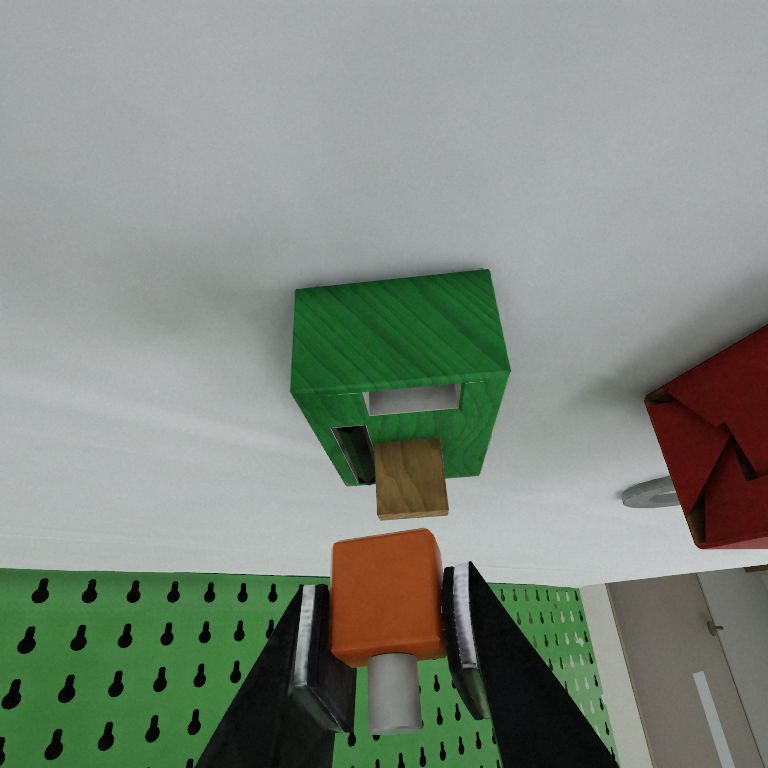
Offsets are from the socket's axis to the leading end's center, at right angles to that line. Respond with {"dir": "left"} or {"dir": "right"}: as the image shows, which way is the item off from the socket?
{"dir": "left"}

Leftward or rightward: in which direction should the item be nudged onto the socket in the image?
Rightward

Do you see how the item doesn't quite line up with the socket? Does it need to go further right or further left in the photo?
It needs to go further right.

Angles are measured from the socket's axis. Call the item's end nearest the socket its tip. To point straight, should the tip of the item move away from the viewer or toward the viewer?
toward

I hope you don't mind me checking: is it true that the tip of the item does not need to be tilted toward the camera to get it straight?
No

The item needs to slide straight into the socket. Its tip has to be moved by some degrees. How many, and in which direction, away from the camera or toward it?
14 degrees, toward the camera.

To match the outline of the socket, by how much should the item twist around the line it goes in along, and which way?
Clockwise, 8°.

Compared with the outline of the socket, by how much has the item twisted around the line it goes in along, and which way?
Anticlockwise, 8°.

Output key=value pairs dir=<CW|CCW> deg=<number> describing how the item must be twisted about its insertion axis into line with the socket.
dir=CW deg=8
